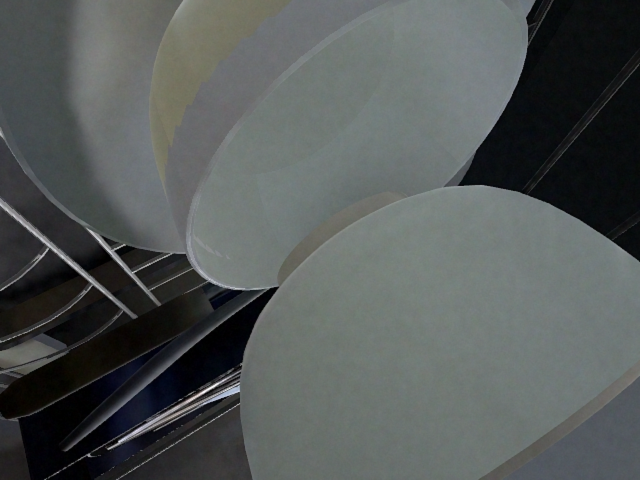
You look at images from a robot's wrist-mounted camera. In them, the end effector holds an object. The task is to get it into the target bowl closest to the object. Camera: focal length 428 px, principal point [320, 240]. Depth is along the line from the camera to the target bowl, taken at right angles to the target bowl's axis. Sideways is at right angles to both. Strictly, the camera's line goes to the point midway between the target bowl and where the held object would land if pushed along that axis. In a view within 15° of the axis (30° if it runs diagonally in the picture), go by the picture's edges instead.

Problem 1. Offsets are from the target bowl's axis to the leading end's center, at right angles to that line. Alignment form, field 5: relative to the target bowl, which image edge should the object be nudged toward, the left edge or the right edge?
Right edge
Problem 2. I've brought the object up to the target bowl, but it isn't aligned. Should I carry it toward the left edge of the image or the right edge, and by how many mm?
The right edge, 18.1 mm
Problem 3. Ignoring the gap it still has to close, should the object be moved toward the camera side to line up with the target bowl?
Yes
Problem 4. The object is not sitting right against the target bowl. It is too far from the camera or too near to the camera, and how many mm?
Too far from the camera, by 10.0 mm.
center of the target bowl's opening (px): [365, 174]
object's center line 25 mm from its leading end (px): [390, 309]
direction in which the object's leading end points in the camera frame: [-0.52, -0.77, 0.37]
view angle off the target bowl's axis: 65°
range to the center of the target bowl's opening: 13.1 cm
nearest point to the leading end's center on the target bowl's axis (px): [385, 199]
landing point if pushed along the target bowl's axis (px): [327, 219]
